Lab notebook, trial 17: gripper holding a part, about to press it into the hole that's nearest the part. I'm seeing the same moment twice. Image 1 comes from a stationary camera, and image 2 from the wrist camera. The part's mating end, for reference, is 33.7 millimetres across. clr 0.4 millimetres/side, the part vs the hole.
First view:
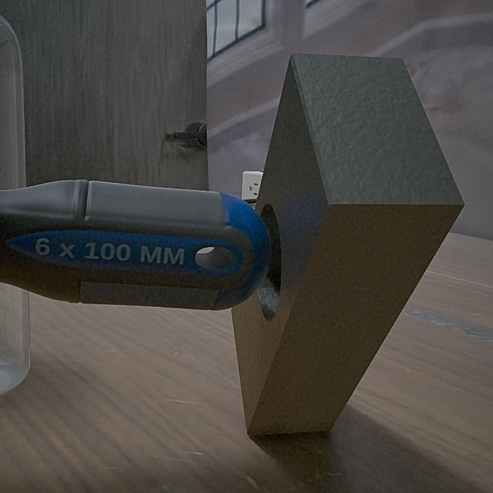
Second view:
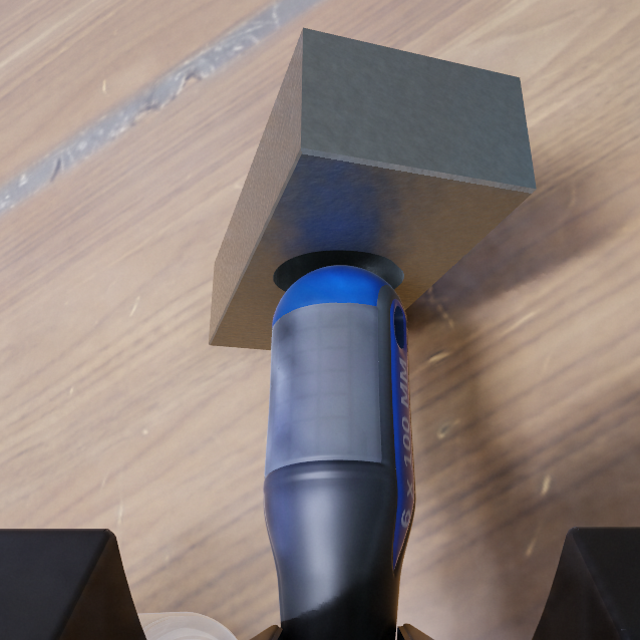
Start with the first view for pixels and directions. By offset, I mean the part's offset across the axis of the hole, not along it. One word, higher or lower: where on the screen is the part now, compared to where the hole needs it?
higher
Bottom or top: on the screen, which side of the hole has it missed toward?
top
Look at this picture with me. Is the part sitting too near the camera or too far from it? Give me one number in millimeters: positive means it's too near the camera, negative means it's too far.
+1.9 mm
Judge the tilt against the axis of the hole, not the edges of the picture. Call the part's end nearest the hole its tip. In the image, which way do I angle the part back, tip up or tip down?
Tip up
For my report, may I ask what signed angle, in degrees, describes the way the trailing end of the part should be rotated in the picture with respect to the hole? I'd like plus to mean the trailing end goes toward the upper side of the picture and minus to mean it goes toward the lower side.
-4°
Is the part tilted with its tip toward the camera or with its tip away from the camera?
It's tilted 3° with its tip away from the camera.
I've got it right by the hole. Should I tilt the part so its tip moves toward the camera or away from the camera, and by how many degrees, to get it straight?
Tip toward the camera, 3°
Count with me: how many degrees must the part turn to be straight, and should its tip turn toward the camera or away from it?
3 degrees, toward the camera.
